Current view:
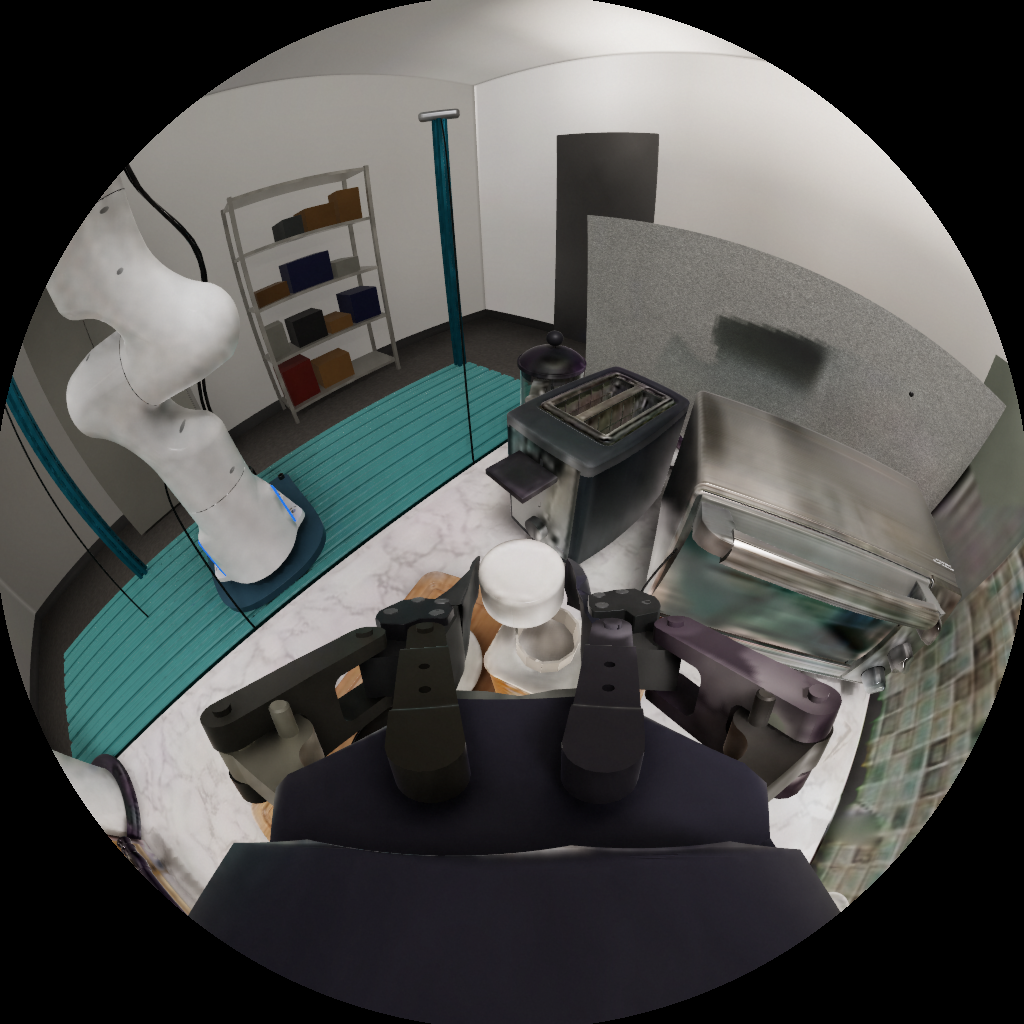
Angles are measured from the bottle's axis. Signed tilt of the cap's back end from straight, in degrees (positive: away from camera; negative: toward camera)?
+7°

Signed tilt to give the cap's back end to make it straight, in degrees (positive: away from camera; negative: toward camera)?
-7°

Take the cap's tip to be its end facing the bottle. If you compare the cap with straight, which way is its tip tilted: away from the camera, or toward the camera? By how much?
Toward the camera, 7 degrees

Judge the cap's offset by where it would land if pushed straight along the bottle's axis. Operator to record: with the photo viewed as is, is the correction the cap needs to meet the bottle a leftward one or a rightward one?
Rightward

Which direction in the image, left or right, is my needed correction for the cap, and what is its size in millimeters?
Right, 15.0 mm

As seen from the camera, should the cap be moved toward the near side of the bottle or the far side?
near
